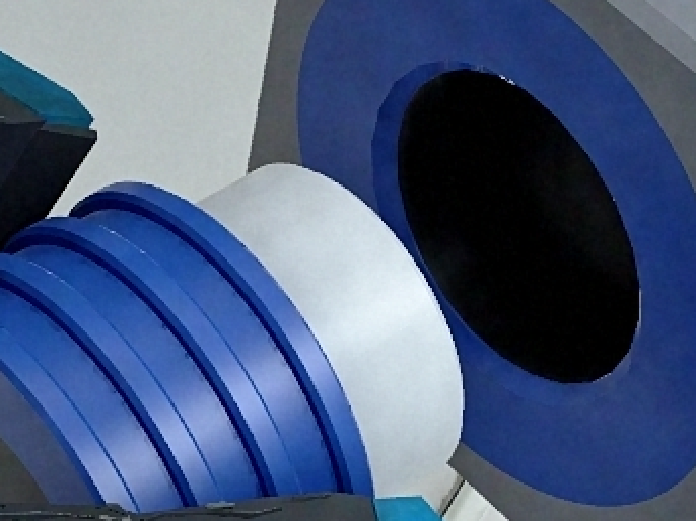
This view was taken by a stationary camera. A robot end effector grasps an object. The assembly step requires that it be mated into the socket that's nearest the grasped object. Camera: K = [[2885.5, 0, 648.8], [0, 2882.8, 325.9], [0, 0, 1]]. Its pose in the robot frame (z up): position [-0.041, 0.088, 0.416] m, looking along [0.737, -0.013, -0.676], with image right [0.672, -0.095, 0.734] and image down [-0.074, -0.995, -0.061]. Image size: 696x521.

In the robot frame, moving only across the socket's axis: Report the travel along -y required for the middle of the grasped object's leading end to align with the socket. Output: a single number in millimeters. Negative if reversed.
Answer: 0.3

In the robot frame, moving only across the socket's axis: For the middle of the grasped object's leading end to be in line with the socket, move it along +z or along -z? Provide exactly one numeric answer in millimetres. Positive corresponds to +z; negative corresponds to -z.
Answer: 0.3

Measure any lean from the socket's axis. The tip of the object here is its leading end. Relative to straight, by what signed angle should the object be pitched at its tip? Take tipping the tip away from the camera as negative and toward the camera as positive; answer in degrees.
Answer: -4°

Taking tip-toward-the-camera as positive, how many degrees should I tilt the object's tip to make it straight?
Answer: -4 degrees

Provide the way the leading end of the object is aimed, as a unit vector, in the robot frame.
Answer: [0.91, 0.38, 0.17]

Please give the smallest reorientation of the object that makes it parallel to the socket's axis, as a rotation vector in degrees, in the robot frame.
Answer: [-1, 4, -2]

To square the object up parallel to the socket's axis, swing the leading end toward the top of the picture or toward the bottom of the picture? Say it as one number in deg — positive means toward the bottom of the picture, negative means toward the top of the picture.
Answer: 1

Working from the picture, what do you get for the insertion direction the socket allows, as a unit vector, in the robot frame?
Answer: [0.93, 0.35, 0.11]

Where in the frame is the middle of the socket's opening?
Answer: [502, 236]

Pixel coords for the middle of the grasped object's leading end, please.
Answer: [352, 317]

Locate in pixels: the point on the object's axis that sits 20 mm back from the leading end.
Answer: [179, 419]

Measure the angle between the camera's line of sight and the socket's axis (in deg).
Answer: 54

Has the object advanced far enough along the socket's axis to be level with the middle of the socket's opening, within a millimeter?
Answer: No

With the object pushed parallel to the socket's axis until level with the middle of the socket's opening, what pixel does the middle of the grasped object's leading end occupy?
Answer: [498, 232]
